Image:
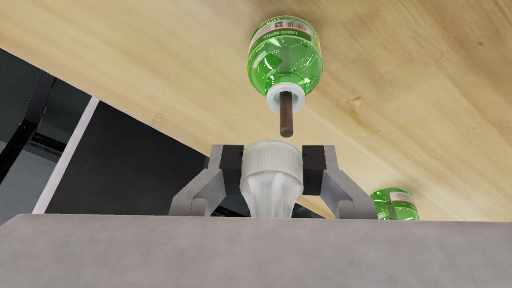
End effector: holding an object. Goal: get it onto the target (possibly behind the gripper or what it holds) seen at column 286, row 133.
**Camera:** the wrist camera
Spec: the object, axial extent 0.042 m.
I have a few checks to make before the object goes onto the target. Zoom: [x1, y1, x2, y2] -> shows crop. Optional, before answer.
[230, 110, 370, 250]
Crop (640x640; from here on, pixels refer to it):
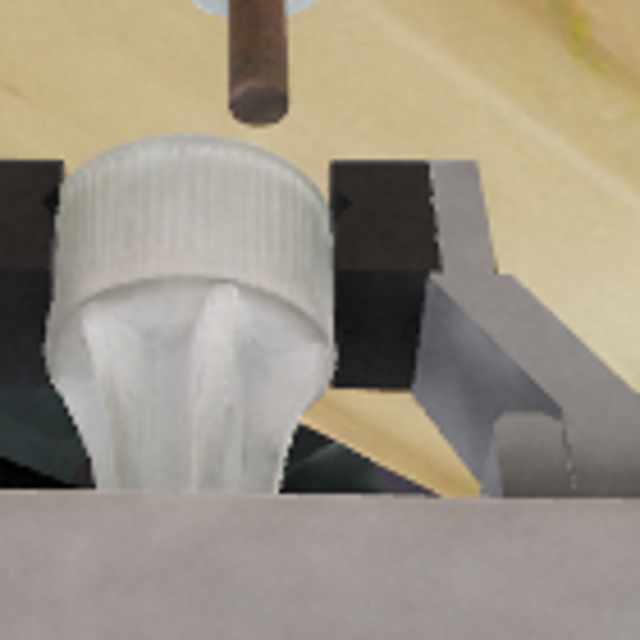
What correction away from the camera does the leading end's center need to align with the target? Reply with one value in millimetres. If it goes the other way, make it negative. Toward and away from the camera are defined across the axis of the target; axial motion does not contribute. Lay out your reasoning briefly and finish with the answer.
Leading end at (190, 225), target at (258, 108)
Gap along the axis ≈ 18.0 mm
Pushed straight on, it lands at (192, 96)
Its miss has a component of 12.0 px toward the camera
Scale that way ≈ 6.23 px/mm
Offset = 12.0 / 6.23 = 1.9 mm
So: 1.9
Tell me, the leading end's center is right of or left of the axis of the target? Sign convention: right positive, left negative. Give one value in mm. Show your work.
Leading end at (190, 225), target at (258, 108)
Gap along the axis ≈ 18.0 mm
Pushed straight on, it lands at (192, 96)
Its miss has a component of 66.8 px left
Scale that way ≈ 9.12 px/mm
Offset = 66.8 / 9.12 = 7.3 mm
So: -7.3
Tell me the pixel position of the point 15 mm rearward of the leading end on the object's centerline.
(188, 346)
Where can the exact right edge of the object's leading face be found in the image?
(332, 224)
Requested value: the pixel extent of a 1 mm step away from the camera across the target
6.2
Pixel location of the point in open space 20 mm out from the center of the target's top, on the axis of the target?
(262, 251)
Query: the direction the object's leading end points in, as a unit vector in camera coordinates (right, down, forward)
[0.04, -0.75, 0.67]
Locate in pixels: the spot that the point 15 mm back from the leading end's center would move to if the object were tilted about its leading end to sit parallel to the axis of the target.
(189, 347)
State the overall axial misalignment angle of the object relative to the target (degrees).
1
